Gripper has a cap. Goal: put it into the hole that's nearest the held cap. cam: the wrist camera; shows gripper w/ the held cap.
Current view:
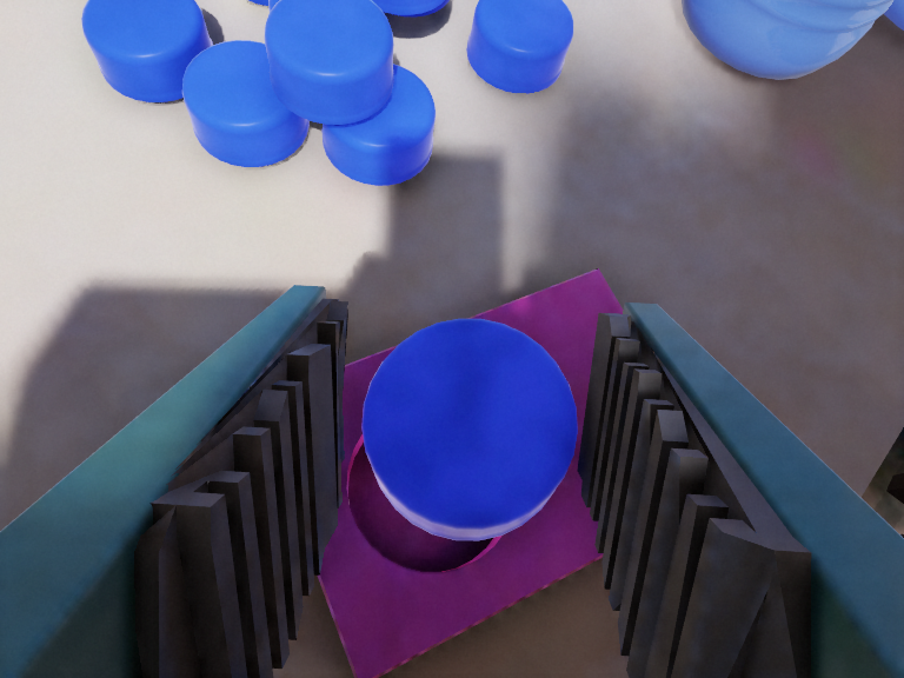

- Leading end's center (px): (467, 438)
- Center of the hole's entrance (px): (433, 480)
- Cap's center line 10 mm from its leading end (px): (469, 420)
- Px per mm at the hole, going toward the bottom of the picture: 5.4
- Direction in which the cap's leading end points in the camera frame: [0.00, 0.39, 0.92]
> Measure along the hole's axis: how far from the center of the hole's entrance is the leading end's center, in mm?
Unclear from nearly end-on: about 24 to 36 mm. A look from the side would help.
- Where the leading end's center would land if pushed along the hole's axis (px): (445, 468)
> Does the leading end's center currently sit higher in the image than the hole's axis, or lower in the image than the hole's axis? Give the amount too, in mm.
Higher, 2.2 mm
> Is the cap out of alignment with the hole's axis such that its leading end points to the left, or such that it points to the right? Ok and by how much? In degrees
Right, 7°
